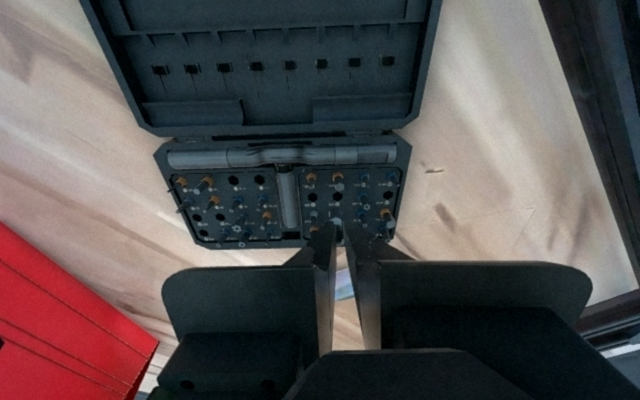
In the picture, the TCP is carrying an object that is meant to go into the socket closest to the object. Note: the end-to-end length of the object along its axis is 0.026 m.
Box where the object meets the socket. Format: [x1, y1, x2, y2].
[280, 160, 380, 260]
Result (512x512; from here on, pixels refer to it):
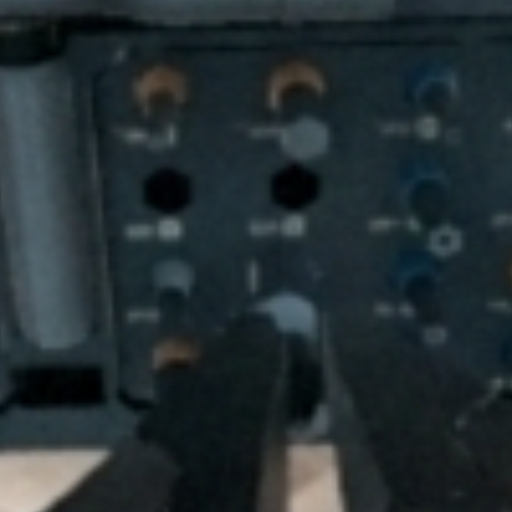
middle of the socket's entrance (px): (295, 188)
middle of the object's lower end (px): (279, 262)
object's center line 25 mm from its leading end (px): (299, 422)
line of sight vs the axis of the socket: 30.0°
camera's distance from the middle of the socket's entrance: 14.1 cm
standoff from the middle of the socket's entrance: 25 mm
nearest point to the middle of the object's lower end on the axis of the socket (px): (311, 290)
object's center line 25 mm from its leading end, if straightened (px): (296, 408)
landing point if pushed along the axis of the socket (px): (268, 162)
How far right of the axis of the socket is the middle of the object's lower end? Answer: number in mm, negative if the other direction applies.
-3
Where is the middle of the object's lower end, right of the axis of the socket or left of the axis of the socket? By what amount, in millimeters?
left, 3 mm
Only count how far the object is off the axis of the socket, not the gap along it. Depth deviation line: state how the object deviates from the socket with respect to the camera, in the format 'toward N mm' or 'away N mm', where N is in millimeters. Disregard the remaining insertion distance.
toward 5 mm
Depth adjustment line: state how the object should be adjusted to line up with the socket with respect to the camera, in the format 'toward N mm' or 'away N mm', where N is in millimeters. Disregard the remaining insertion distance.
away 5 mm
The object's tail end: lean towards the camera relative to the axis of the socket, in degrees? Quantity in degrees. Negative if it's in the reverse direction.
-4.2
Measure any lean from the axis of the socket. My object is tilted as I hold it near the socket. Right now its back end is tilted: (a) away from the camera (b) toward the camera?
a
